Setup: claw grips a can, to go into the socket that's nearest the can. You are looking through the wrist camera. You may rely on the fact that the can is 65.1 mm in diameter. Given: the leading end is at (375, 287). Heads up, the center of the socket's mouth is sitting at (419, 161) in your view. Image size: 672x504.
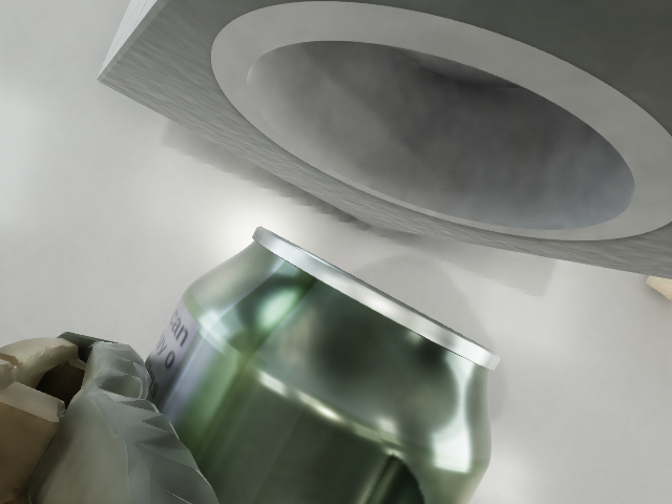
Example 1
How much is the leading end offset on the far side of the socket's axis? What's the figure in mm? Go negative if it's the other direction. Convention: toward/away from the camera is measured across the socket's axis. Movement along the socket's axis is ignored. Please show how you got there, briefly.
Leading end at (375, 287), socket at (419, 161)
Gap along the axis ≈ 25.9 mm
Pushed straight in, it lands at (418, 170)
Its miss has a component of 8.9 px farther from the camera
Scale that way ≈ 1.62 px/mm
Offset = 8.9 / 1.62 = 5.5 mm
Final answer: 5.5
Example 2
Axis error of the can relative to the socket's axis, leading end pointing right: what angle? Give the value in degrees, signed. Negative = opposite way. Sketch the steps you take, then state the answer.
Leading end at (375, 287)
30 mm back along its center line: (304, 418)
If it were straight, that would be at (322, 429)
The difference has a component of 20.4 px left
At about 5.02 px/mm, that's 20.4 / 5.02 = 4.1 mm
Its back end leans asin(4.1 / 30) = 8° that way, so its leading end points right
Final answer: 8
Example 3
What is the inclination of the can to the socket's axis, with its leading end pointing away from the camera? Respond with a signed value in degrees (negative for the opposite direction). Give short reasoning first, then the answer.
If it were straight, the can would be seen about 89° from end-on
It's seen about 90° from end-on
Its back end leans 90 - 89 = 1° farther from the camera, so its leading end points closer to the camera
Final answer: -1
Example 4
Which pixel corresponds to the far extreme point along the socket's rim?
(404, 201)
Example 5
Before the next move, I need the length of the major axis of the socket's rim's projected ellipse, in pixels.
404 px
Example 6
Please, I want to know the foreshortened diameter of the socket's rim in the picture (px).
149 px
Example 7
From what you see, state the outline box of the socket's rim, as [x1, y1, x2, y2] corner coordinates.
[247, 41, 635, 229]
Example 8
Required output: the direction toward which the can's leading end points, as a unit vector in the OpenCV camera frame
[0.48, -0.88, 0.03]
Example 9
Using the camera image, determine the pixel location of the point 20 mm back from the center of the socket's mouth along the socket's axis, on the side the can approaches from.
(383, 257)
